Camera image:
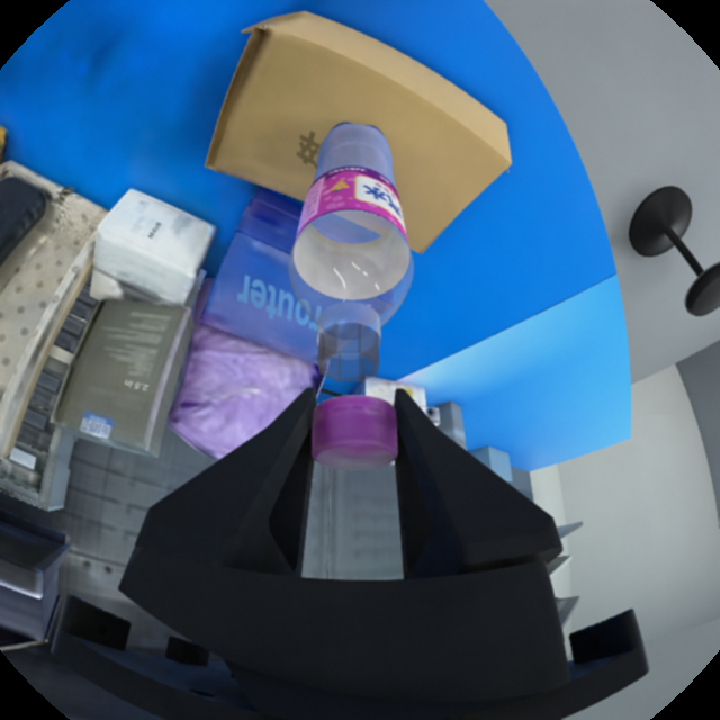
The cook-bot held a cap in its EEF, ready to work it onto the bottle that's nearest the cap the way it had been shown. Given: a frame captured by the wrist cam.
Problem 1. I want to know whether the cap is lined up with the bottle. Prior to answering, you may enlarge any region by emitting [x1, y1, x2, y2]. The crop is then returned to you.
[300, 330, 460, 490]
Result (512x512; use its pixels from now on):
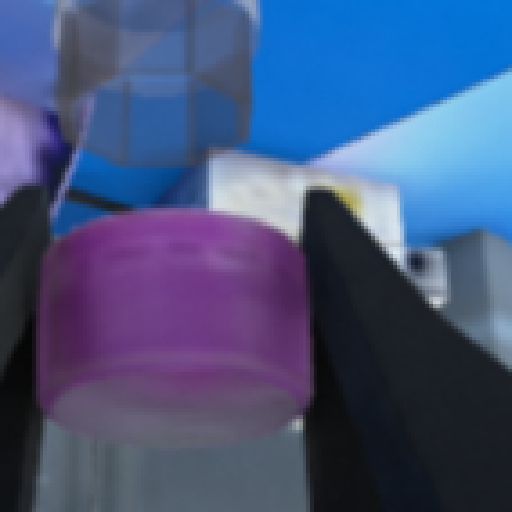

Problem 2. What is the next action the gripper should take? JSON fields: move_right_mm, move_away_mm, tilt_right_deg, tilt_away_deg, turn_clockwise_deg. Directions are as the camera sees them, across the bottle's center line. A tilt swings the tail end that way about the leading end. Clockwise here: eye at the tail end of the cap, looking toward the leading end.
{"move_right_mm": -2.4, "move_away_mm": -1.6, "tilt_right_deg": -1, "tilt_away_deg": 4, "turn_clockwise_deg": 0}

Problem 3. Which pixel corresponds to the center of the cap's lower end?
(173, 272)

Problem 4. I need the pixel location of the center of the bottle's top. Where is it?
(154, 121)

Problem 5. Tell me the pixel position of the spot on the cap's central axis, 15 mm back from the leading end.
(174, 396)

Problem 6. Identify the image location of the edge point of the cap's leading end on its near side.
(175, 206)

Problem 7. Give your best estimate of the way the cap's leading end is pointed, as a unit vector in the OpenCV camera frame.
[-0.02, -0.81, 0.59]

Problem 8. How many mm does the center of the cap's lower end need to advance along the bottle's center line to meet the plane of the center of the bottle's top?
19 mm

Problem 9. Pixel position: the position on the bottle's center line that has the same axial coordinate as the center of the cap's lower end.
(151, 266)

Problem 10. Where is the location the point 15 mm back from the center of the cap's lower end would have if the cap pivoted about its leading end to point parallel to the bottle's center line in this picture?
(172, 399)

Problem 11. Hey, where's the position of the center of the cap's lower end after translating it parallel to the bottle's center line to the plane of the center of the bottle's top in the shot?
(174, 128)
